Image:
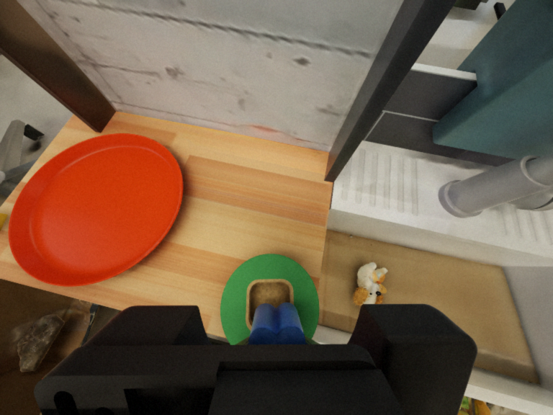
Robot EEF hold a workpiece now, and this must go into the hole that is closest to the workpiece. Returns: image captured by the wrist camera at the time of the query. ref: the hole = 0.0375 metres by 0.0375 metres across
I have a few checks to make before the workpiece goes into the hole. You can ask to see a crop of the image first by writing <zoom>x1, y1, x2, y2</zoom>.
<zoom>190, 250, 350, 410</zoom>
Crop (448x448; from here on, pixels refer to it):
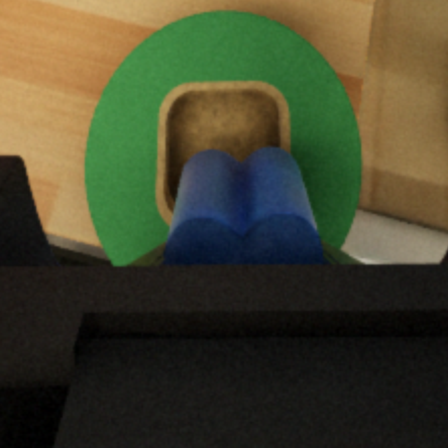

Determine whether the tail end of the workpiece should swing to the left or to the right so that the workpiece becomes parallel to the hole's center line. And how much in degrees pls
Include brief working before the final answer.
Leading end at (241, 211)
20 mm back along its center line: (242, 251)
If it were straight, that would be at (243, 236)
The difference has a component of 0.6 px to the left
At about 3.83 px/mm, that's 0.6 / 3.83 = 0.2 mm
Its tail end leans asin(0.2 / 20) = 1° that way, so its leading end points to the right
Answer: right, 1 degree

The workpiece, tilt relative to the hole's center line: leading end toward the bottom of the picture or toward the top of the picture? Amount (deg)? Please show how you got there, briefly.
Leading end at (241, 211)
20 mm back along its center line: (242, 251)
If it were straight, that would be at (243, 236)
The difference has a component of 15.2 px toward the bottom of the picture
At about 4.55 px/mm, that's 15.2 / 4.55 = 3.3 mm
Its tail end leans asin(3.3 / 20) = 9° that way, so its leading end points toward the top of the picture
Answer: up, 9 degrees

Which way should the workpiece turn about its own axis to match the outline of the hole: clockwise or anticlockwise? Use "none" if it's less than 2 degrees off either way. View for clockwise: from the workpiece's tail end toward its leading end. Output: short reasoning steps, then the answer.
Across its leading end, its midline runs from (181, 214) to (302, 209)
Matched to the hole, that would run from (181, 212) to (302, 210)
So it's rolled about 1° anticlockwise
Answer: none

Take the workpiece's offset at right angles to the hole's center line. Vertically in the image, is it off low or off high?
Low

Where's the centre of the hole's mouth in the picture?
(224, 153)

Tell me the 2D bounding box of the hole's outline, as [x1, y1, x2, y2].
[162, 88, 285, 223]

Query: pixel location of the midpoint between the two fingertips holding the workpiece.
(239, 253)

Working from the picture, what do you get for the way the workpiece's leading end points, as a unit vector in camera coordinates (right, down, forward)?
[-0.01, 0.16, 0.99]

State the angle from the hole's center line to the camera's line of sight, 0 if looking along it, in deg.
11 degrees

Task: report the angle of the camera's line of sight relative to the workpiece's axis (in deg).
25 degrees

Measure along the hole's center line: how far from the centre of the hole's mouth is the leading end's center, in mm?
Unclear when looking along the axis: roughly 0 to 14 mm. A side view would help.

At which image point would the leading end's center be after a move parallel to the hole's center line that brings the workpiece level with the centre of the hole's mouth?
(241, 207)
